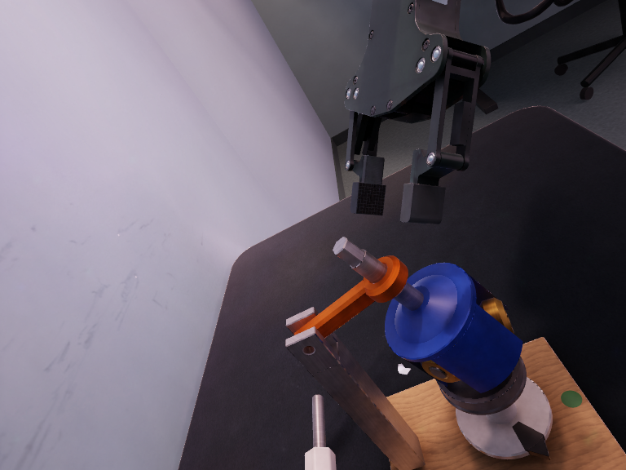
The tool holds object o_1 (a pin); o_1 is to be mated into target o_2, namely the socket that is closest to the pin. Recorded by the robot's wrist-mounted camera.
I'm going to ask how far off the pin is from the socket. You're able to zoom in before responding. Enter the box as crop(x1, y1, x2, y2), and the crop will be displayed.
crop(240, 340, 370, 470)
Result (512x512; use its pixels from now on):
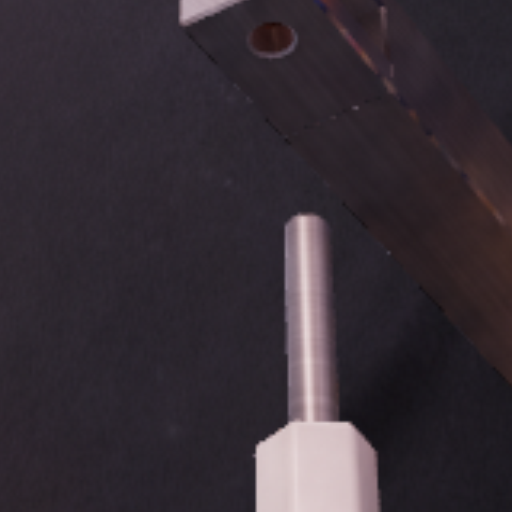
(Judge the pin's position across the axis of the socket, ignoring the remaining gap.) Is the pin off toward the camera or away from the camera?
away from the camera
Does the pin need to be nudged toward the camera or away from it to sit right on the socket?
Toward it
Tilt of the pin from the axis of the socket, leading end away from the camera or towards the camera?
Towards
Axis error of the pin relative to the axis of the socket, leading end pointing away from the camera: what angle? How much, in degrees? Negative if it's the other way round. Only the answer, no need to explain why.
-5
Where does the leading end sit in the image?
[306, 222]
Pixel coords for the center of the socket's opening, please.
[271, 39]
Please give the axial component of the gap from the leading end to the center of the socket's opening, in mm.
29.4 mm
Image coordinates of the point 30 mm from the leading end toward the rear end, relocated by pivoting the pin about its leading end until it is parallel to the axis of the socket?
[317, 449]
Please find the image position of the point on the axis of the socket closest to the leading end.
[277, 214]
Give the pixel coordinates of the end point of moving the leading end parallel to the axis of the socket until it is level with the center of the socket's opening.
[298, 47]
